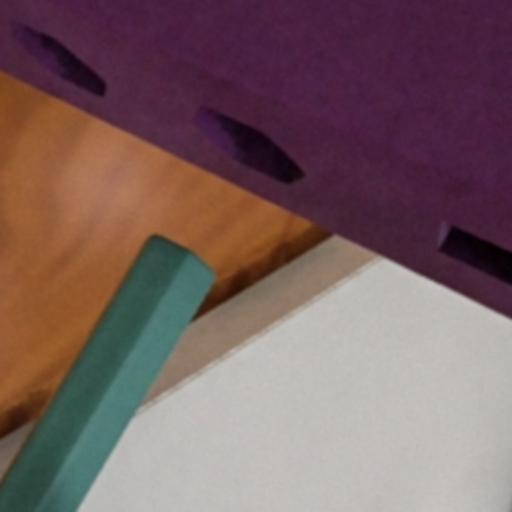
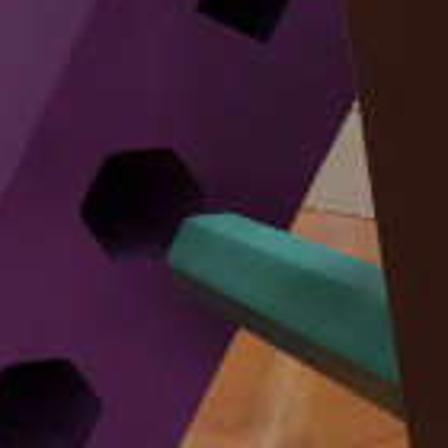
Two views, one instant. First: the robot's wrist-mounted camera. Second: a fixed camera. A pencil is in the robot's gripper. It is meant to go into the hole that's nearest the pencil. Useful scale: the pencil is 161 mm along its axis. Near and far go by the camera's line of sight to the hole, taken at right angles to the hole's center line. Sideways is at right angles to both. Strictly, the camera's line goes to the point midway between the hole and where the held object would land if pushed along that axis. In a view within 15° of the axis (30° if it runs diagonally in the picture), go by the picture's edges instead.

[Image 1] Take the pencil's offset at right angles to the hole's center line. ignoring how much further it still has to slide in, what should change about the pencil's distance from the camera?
make it closer
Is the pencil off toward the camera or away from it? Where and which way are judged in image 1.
away
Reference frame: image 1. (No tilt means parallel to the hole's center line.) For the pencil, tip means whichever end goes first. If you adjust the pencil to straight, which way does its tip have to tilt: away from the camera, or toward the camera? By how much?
Toward the camera, 8 degrees
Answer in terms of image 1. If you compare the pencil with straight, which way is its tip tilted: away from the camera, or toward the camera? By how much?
Away from the camera, 8 degrees
